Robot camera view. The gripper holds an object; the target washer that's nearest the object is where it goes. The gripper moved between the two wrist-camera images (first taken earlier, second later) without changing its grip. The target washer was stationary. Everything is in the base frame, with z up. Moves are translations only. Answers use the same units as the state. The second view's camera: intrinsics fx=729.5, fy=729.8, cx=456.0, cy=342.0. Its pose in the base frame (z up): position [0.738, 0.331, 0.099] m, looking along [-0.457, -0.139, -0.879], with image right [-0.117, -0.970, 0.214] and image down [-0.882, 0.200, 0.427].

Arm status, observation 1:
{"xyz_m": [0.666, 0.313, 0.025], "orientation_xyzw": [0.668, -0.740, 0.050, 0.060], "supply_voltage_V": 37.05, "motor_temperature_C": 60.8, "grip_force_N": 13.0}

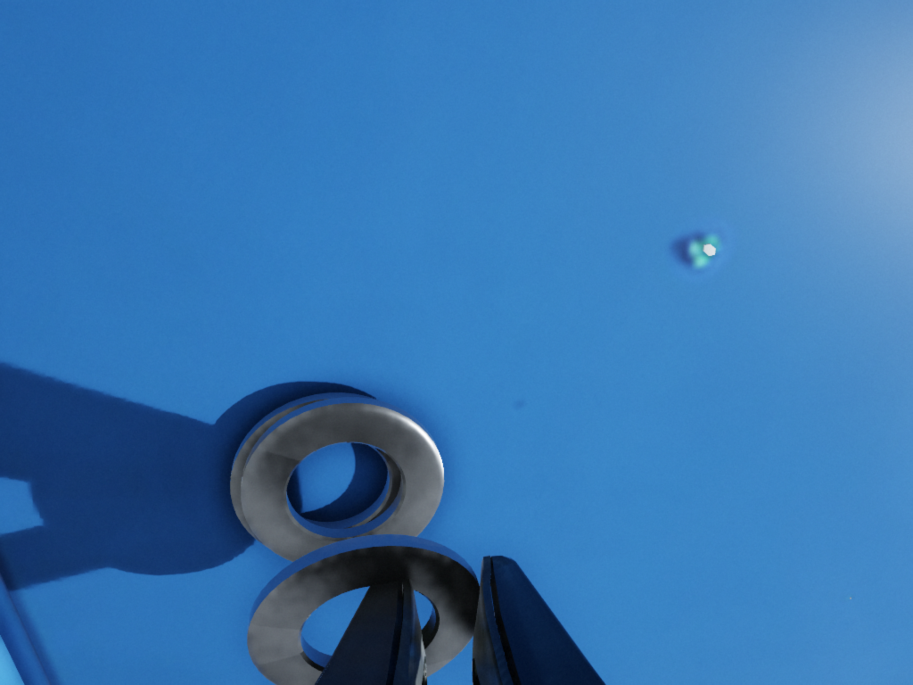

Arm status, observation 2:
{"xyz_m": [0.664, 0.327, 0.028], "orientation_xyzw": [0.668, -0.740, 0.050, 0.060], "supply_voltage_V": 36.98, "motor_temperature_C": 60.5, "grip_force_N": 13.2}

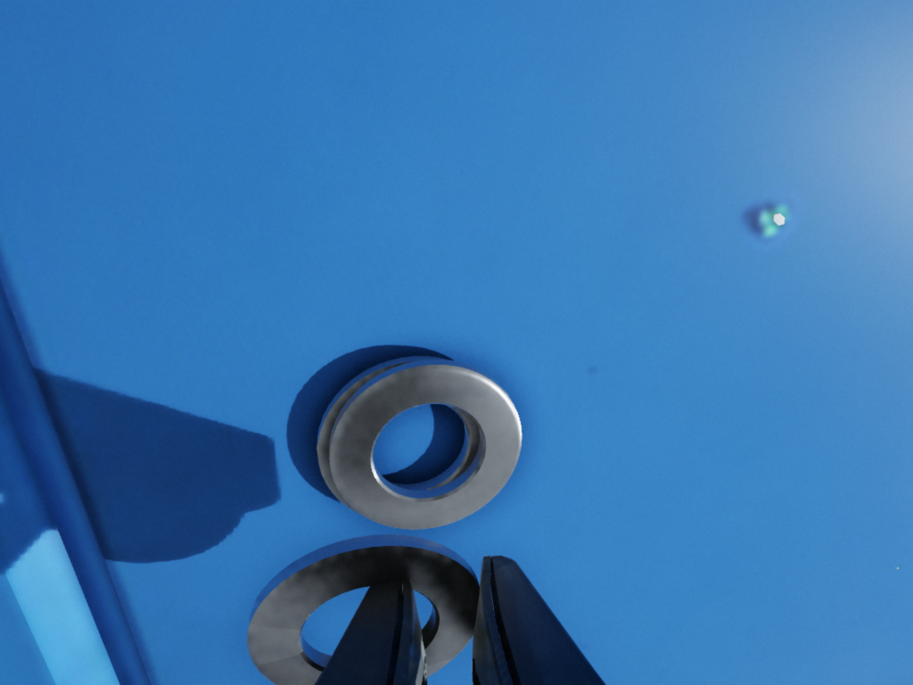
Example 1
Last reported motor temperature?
60.5 C
